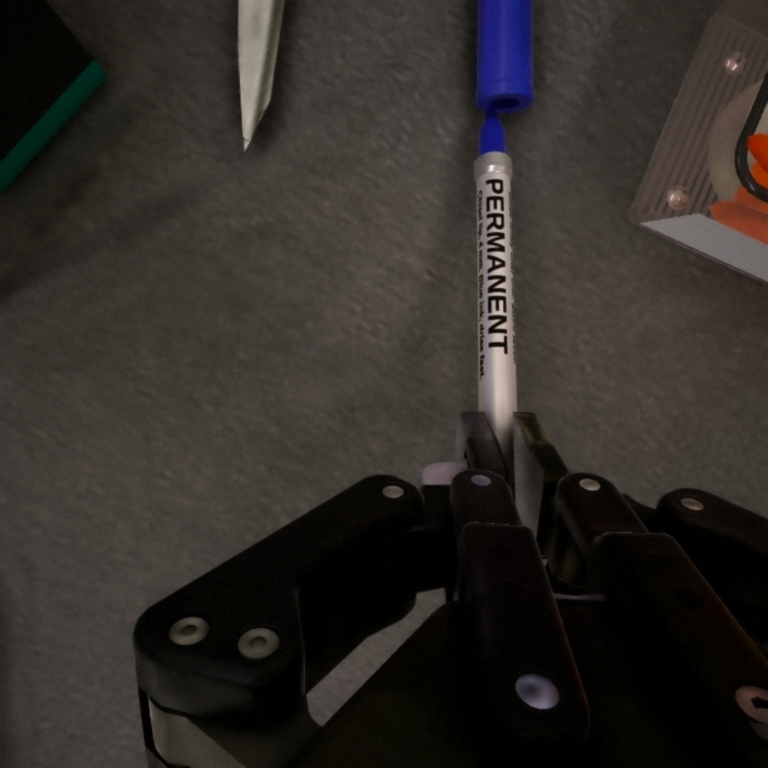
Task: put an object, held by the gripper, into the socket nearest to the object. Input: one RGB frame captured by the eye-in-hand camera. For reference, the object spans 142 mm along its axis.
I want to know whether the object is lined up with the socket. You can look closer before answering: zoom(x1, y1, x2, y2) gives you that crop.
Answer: zoom(430, 70, 560, 200)
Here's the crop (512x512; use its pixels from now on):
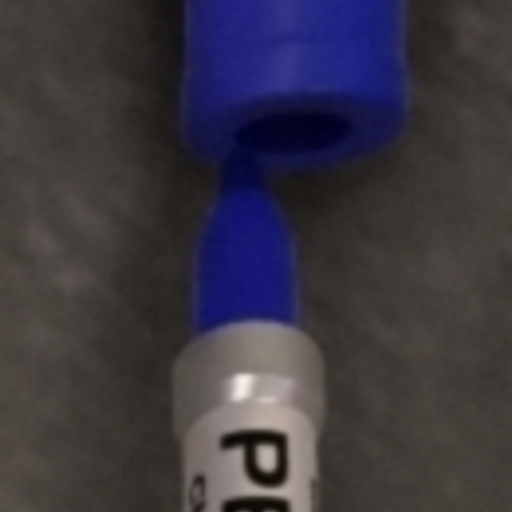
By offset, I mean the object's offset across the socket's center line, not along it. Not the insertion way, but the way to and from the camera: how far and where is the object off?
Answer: 4.0 mm too close to the camera
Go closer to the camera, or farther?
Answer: Farther.
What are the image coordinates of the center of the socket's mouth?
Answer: [293, 133]
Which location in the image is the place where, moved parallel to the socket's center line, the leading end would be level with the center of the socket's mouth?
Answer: [242, 120]
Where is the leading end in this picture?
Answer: [242, 146]
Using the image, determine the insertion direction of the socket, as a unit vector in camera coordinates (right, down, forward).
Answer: [-0.01, -1.00, -0.10]
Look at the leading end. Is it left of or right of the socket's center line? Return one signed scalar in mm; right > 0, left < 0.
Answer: -4.3
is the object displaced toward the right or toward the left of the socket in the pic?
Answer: toward the left
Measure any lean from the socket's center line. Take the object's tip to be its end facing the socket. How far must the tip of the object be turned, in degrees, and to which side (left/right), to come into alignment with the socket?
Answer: 2 degrees, right
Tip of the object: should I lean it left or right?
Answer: Right.
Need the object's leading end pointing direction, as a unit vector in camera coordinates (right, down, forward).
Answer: [0.04, -0.95, 0.32]
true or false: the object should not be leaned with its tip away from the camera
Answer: true
